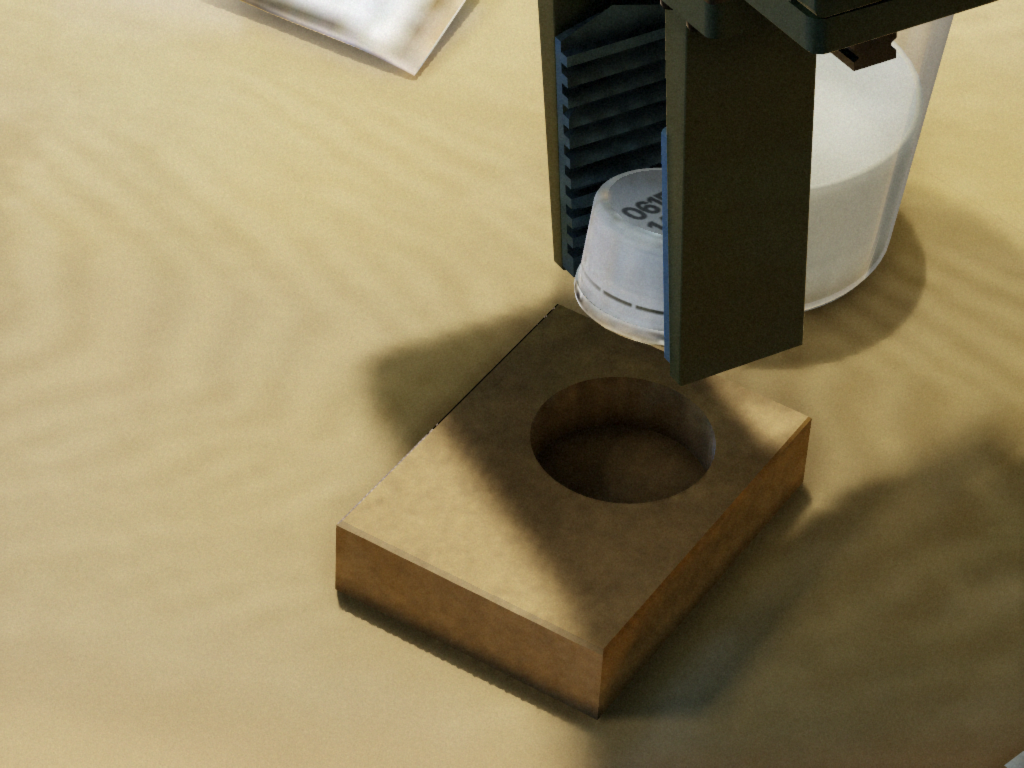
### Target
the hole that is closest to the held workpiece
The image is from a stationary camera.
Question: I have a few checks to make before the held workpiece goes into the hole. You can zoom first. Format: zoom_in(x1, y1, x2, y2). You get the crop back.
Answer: zoom_in(510, 190, 890, 570)
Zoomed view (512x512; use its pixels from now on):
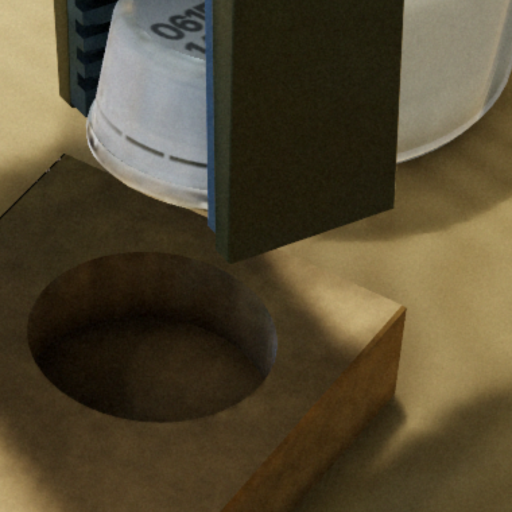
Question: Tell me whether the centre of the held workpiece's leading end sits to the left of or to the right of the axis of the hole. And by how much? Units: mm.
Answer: 5.2 mm right
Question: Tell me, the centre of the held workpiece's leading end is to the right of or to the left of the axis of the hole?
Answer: right
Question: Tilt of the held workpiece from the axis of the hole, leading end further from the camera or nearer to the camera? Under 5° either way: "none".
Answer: nearer
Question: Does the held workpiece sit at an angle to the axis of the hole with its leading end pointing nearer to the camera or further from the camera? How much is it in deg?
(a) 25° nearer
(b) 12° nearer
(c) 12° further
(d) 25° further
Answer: b
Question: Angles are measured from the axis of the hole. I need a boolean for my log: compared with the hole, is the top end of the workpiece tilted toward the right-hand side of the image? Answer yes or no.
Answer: yes
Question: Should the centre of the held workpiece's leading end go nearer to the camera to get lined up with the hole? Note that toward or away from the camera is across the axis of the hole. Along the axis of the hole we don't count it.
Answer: yes
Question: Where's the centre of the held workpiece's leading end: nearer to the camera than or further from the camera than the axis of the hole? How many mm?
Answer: 3.0 mm further
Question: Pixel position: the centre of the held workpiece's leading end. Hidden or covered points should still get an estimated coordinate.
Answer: (209, 154)
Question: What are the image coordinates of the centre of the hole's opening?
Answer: (152, 335)
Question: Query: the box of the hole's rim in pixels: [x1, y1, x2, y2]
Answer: [27, 251, 277, 422]
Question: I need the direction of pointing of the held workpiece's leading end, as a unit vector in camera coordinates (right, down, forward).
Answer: [-0.11, 0.86, 0.50]
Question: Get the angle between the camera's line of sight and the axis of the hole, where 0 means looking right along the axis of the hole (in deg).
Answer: 47
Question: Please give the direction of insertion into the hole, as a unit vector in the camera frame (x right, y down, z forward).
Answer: [-0.04, 0.74, 0.67]
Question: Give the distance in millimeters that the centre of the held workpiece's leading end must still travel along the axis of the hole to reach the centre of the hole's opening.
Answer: 29.5 mm
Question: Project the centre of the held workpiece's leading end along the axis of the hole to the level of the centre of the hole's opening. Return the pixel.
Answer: (193, 323)
